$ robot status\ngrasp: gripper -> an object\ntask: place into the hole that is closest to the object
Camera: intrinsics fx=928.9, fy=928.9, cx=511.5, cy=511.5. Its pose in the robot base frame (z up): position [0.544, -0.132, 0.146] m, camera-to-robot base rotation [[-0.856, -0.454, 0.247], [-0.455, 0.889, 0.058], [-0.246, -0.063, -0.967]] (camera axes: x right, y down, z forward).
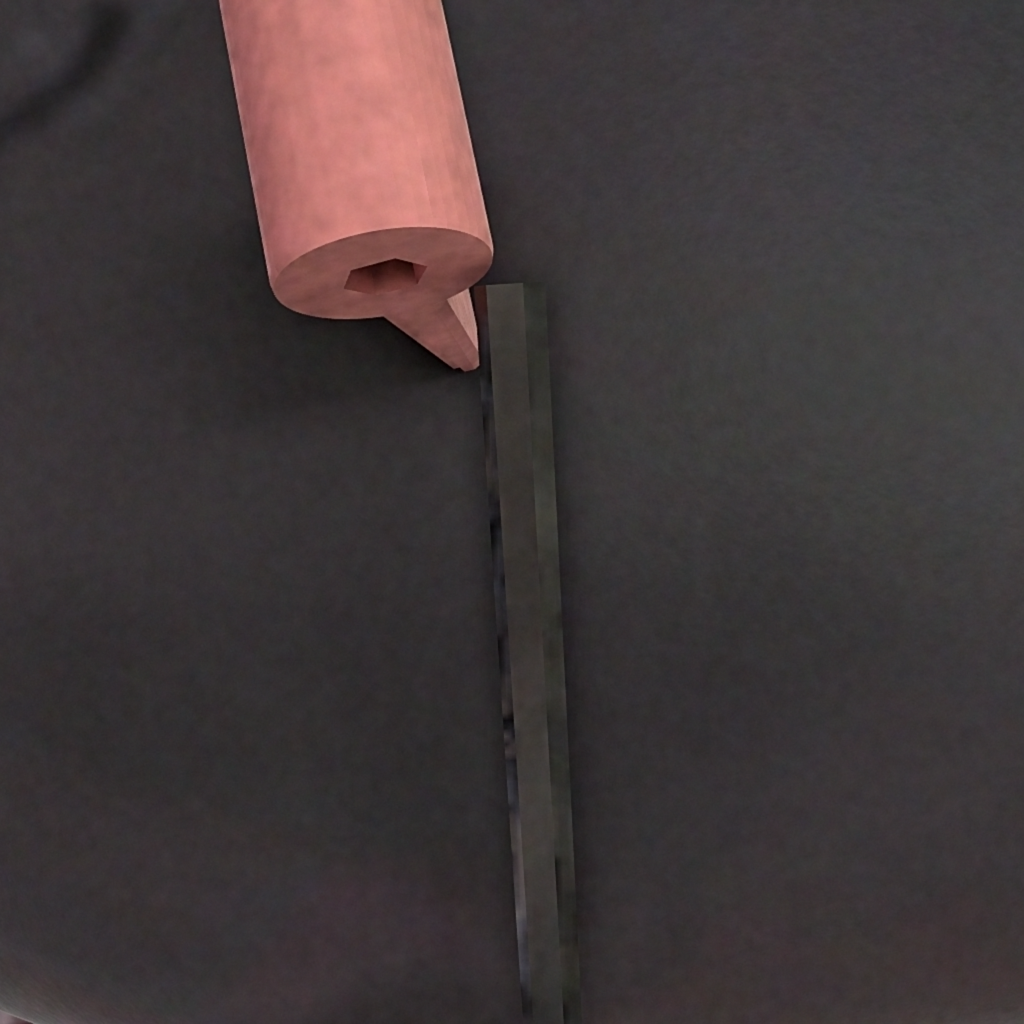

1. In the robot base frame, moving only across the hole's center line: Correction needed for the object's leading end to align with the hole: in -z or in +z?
+z
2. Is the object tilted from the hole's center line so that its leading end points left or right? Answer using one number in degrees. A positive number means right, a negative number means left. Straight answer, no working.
7.8
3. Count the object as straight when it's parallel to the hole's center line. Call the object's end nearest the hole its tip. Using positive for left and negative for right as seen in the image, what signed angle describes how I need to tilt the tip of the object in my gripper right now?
7.8°
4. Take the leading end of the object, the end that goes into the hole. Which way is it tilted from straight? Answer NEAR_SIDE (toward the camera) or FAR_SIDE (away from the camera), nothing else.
NEAR_SIDE
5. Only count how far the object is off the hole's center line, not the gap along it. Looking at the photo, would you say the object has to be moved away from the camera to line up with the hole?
No
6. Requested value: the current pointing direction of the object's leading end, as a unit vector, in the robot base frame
[0.43, -0.85, 0.30]
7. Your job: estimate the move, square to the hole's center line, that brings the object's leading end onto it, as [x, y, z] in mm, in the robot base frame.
[6.5, 5.4, 3.8]
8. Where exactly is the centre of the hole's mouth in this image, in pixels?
(385, 277)
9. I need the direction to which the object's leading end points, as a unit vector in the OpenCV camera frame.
[-0.06, -0.97, -0.23]
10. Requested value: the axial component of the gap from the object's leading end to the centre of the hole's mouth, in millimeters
1.8
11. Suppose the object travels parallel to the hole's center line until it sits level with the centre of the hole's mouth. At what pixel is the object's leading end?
(504, 262)
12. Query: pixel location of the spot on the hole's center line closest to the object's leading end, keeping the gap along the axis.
(389, 300)
